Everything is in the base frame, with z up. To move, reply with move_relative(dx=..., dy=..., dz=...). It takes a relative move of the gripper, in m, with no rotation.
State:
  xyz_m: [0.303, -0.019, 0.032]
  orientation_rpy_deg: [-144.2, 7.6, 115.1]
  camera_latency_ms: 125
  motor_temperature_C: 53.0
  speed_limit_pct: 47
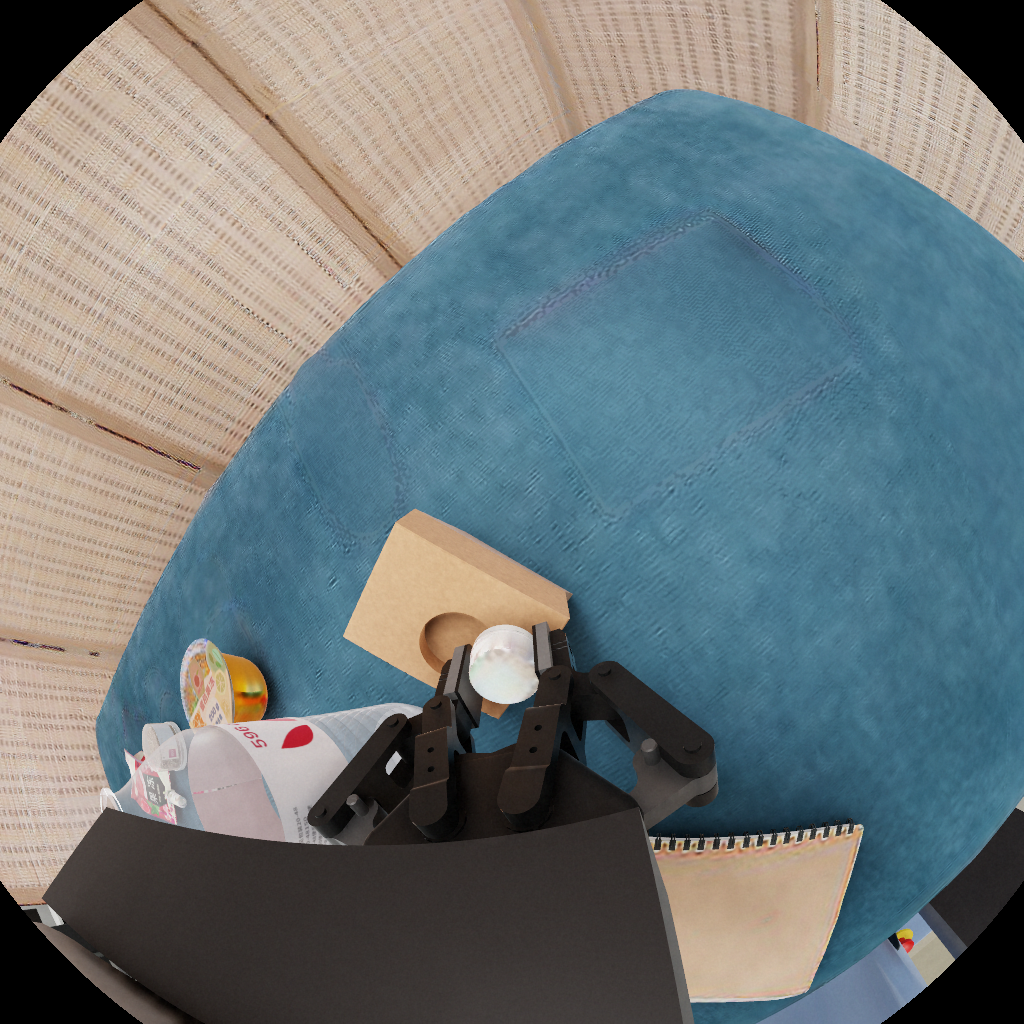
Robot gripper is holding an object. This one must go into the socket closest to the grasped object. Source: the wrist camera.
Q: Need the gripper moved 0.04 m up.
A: move_relative(dx=0.000, dy=0.000, dz=0.040)
